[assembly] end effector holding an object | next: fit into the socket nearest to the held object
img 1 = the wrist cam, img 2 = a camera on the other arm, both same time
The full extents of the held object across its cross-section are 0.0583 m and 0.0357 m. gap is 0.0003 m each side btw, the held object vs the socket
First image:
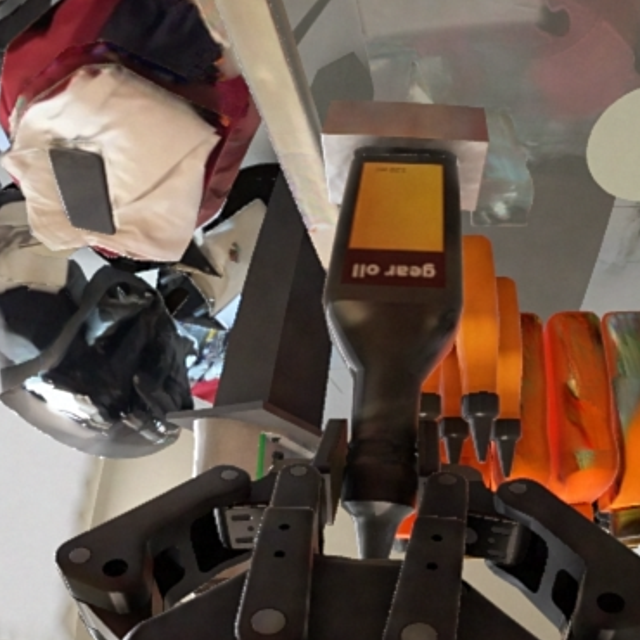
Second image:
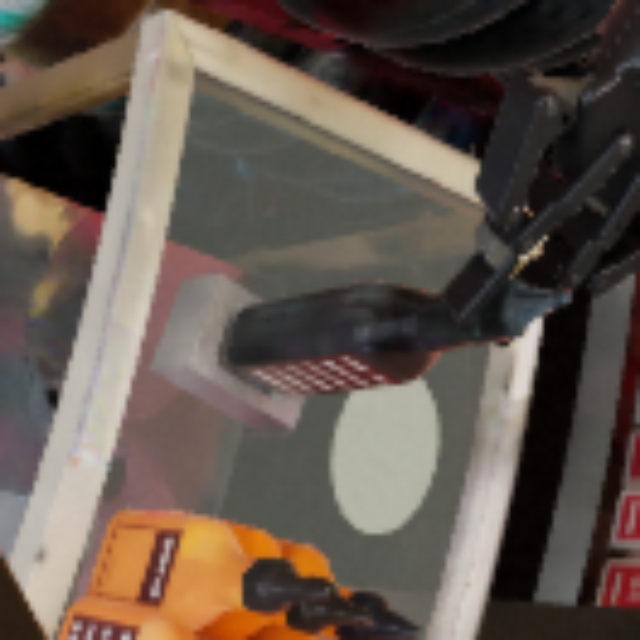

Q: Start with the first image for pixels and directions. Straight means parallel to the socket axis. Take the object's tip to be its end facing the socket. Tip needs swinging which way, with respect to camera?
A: Toward the camera.
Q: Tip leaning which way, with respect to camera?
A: Away from the camera.
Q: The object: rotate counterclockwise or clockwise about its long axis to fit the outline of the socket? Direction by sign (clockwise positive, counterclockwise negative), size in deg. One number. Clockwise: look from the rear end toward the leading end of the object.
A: 2
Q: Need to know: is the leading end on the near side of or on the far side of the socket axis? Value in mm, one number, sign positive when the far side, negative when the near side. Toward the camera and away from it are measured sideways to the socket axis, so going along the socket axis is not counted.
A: 0
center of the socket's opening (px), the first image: [404, 173]
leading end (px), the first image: [404, 177]
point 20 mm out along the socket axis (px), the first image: [402, 198]
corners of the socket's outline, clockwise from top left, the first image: [349, 145], [461, 151], [454, 200], [352, 194]
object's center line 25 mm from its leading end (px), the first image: [401, 207]
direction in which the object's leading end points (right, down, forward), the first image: [0.06, -0.82, 0.57]
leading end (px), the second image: [264, 352]
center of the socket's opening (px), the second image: [260, 352]
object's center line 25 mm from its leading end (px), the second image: [296, 347]
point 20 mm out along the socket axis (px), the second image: [285, 350]
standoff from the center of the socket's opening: 4 mm
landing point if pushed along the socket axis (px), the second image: [260, 352]
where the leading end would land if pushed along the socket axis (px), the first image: [404, 173]
